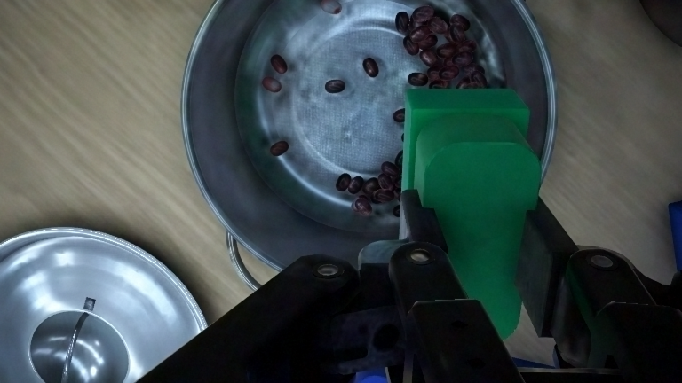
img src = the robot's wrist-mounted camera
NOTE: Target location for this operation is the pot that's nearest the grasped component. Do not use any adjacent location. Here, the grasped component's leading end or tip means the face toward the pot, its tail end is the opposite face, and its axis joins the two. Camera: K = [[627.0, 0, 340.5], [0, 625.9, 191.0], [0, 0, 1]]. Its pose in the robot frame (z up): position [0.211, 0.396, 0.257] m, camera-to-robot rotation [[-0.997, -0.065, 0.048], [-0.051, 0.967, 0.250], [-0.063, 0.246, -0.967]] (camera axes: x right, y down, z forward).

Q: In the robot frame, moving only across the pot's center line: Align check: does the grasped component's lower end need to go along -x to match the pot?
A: No
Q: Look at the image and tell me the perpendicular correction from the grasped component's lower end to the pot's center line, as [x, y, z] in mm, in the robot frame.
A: [28.1, -17.1, 0.0]
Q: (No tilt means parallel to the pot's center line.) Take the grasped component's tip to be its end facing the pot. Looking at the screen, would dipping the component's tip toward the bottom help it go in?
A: Yes
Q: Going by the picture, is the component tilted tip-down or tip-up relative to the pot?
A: tip-up
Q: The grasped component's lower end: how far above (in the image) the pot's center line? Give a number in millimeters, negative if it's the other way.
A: -18.6
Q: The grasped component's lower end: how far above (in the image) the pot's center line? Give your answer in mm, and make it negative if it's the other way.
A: -18.6
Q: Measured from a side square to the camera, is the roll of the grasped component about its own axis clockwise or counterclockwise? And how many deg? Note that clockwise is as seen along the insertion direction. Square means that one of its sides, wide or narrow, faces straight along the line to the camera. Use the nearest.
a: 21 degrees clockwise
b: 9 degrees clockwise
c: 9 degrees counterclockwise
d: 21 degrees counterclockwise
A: a
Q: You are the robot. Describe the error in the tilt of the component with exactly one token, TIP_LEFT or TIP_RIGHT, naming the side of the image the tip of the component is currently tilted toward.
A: TIP_LEFT
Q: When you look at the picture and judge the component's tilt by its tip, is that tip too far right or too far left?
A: The tip is too far left.
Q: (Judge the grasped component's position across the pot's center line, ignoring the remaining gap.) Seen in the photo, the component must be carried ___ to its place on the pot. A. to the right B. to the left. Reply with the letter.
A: B
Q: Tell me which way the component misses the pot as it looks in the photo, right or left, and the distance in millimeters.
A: Right, 27.2 millimeters
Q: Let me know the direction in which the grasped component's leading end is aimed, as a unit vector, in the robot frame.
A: [0.06, -0.20, -0.98]
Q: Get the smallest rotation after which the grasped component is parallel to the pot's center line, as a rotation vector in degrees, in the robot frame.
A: [11, 4, 0]
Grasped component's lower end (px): x=452, y=187
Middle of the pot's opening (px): x=365, y=121
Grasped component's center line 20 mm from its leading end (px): x=462, y=217
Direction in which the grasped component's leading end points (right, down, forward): [0.01, -0.44, 0.90]
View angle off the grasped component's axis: 27 degrees
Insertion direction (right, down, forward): [0.06, -0.25, 0.97]
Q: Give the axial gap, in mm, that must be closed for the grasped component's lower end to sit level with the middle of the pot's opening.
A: Can't tell exactly from nearly end-on: probably 5 to 26 mm. A side view would help.
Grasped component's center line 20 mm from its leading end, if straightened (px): x=459, y=204
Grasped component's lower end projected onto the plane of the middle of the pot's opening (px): x=448, y=179
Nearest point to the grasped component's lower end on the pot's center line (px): x=364, y=126
